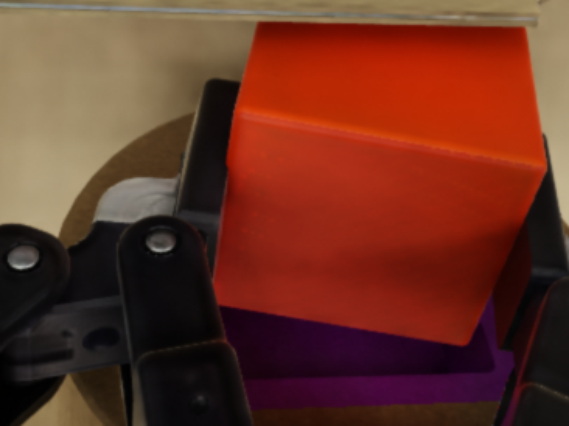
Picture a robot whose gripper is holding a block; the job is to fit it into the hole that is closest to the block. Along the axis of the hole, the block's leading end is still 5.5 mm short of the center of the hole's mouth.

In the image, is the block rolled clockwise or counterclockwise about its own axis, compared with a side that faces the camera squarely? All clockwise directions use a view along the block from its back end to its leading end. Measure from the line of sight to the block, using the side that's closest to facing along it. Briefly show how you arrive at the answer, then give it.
Across its leading end, its midline runs from x=227, y=205 to x=464, y=247
Square to the camera, that would run from x=231, y=194 to x=464, y=259
So it's rolled about 7° counterclockwise
Answer: counterclockwise
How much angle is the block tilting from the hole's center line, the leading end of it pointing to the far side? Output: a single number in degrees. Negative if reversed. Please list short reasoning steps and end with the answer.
If it were straight, the block would be seen about 46° from end-on
It's seen about 43° from end-on
Its back end leans 46 - 43 = 3° to the near side, so its leading end points to the far side
Answer: 3
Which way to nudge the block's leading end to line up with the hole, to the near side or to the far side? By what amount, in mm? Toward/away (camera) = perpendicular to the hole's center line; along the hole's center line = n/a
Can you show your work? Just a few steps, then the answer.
Leading end at x=347, y=226, hole at x=340, y=263
Gap along the axis ≈ 5.5 mm
Pushed straight in, it lands at x=342, y=244
Its miss has a component of 18.5 px to the far side
Scale that way ≈ 3.43 px/mm
Offset = 18.5 / 3.43 = 5.4 mm
Answer: 5.4 mm to the near side
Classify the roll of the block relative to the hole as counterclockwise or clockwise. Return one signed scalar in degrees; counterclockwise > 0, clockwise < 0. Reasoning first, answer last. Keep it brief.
Across its leading end, its midline runs from x=227, y=205 to x=464, y=247
Matched to the hole, that would run from x=225, y=224 to x=461, y=228
So it's rolled about 12° clockwise
Answer: -12
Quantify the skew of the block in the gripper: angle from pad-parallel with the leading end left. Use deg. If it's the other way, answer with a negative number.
1
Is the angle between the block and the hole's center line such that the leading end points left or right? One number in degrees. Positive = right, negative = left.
-1
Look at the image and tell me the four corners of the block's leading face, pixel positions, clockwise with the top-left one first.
x=246, y=123, x=460, y=162, x=468, y=351, x=202, y=306
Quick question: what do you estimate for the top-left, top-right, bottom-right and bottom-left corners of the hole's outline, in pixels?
x=207, y=170, x=434, y=175, x=497, y=372, x=213, y=380
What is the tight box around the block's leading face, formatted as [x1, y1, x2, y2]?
[202, 123, 468, 351]
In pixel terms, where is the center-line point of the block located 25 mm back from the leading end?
x=370, y=141
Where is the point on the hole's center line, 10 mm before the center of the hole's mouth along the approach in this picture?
x=348, y=229
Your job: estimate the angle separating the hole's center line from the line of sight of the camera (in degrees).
44
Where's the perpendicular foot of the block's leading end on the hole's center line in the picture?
x=344, y=244
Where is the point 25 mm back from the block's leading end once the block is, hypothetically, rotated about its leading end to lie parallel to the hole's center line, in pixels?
x=368, y=137
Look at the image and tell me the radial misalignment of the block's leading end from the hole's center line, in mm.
5.4
